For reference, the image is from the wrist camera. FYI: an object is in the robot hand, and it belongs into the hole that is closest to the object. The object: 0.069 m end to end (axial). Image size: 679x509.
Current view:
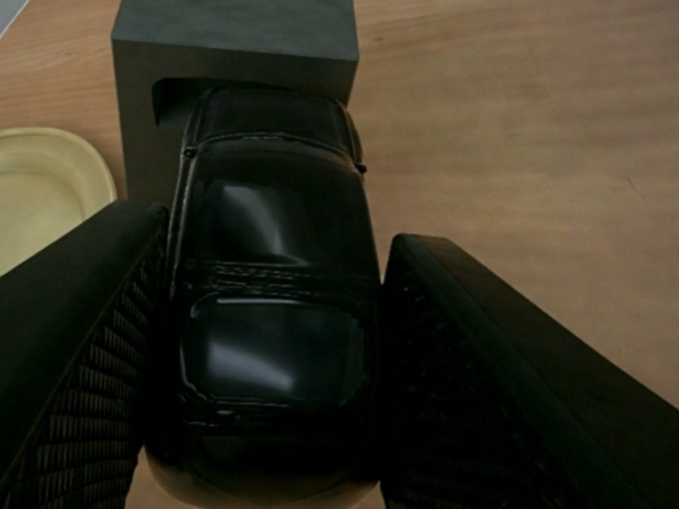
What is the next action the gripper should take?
Tilt the object's rear end 5 degrees away from the camera, pivoting on its leading end. Shift the object 8.1 mm left and 6.1 mm away from the camera. Then slide it straight in.
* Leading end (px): x=272, y=102
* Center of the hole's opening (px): x=227, y=107
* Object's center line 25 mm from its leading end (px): x=270, y=201
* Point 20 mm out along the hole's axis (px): x=219, y=186
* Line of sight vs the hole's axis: 42 degrees

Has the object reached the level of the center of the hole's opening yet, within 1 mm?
No
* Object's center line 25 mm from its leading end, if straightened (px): x=269, y=211
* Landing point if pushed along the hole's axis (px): x=272, y=85
